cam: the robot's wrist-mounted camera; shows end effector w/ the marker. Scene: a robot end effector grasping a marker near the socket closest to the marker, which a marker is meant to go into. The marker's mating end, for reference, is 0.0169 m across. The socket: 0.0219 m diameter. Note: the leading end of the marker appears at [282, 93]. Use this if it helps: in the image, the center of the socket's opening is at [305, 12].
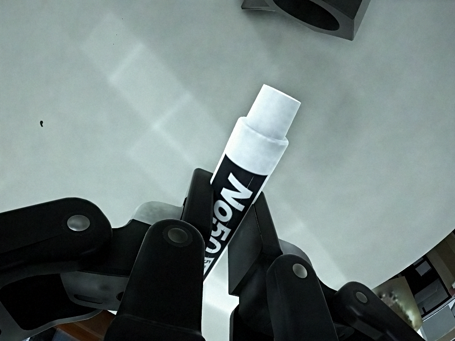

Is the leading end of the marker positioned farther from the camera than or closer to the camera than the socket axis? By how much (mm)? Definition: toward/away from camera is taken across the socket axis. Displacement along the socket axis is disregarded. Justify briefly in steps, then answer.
Leading end at [282, 93], socket at [305, 12]
Gap along the axis ≈ 26.6 mm
Pushed straight in, it lands at [320, 15]
Its miss has a component of 3.7 px closer to the camera
Scale that way ≈ 1.03 px/mm
Offset = 3.7 / 1.03 = 3.6 mm
Final answer: Closer, 3.6 mm
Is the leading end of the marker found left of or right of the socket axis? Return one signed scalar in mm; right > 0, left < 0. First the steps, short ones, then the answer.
Leading end at [282, 93], socket at [305, 12]
Gap along the axis ≈ 26.6 mm
Pushed straight in, it lands at [320, 15]
Its miss has a component of 14.2 px right
Scale that way ≈ 3.47 px/mm
Offset = 14.2 / 3.47 = 4.1 mm
Final answer: +4.1
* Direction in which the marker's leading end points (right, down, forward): [0.39, -0.81, -0.45]
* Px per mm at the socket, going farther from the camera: 1.0
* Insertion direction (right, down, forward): [0.38, -0.81, -0.45]
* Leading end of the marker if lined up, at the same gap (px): [270, 86]
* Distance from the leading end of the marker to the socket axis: 5.4 mm
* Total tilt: 0°
